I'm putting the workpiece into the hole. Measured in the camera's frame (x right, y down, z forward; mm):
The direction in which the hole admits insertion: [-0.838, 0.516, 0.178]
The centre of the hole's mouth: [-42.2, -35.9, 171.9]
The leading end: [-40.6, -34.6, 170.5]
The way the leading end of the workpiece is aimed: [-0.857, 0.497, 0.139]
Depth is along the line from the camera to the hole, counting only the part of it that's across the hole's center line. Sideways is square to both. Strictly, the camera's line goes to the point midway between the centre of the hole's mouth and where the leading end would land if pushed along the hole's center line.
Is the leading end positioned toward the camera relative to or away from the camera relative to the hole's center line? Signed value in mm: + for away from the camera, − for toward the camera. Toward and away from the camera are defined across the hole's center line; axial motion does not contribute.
-1.8

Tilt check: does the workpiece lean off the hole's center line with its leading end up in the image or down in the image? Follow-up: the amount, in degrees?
up, 2.1°

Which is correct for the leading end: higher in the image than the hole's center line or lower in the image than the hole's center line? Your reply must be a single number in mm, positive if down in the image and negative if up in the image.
1.5

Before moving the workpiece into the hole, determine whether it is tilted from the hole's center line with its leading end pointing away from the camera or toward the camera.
toward
